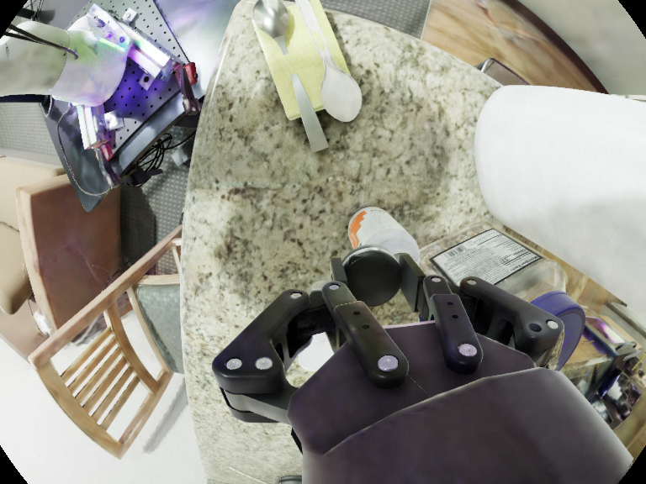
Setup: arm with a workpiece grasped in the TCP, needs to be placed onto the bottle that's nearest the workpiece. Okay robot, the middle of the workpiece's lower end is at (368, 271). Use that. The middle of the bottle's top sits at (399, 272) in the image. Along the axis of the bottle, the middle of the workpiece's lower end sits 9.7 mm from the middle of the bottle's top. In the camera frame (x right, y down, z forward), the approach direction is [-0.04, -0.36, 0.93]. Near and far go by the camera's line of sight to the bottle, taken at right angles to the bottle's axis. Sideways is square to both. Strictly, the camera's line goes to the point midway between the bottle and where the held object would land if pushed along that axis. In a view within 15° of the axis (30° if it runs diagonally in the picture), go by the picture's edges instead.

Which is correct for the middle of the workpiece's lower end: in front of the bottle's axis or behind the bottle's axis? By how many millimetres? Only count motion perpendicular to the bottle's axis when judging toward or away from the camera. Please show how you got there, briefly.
Leading end at (368, 271), bottle at (399, 272)
Gap along the axis ≈ 9.7 mm
Pushed straight on, it lands at (365, 265)
Its miss has a component of 22.8 px toward the viewer
Scale that way ≈ 1.2 px/mm
Offset = 22.8 / 1.2 = 19.0 mm
=> 19.0 mm in front

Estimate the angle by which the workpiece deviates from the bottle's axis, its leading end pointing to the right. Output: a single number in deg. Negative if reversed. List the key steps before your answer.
Leading end at (368, 271)
10 mm back along its center line: (371, 279)
If it were straight, that would be at (371, 278)
The difference has a component of 0.7 px to the left
At about 1.58 px/mm, that's 0.7 / 1.58 = 0.4 mm
Its back end leans asin(0.4 / 10) = 2° that way, so its leading end points to the right
=> 2

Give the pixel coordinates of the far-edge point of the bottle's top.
(407, 288)

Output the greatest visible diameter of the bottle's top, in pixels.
43

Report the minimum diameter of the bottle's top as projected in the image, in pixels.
36

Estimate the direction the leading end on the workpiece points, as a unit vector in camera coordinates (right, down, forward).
[0.00, -0.37, 0.93]

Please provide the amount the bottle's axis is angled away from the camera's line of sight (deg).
33

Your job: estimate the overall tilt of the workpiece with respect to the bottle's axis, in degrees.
2
